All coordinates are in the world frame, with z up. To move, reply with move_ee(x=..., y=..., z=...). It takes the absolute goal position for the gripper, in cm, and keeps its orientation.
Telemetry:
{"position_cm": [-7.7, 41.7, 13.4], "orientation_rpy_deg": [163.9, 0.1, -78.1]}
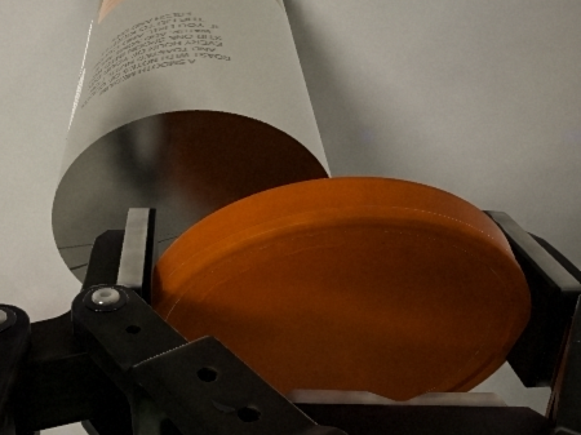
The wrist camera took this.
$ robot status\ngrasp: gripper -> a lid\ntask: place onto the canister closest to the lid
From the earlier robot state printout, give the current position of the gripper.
[-7.7, 41.7, 13.4]

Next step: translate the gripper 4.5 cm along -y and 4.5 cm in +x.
move_ee(x=-3.2, y=37.2, z=13.4)

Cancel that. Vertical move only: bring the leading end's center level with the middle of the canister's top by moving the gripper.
move_ee(x=-7.7, y=41.7, z=10.2)
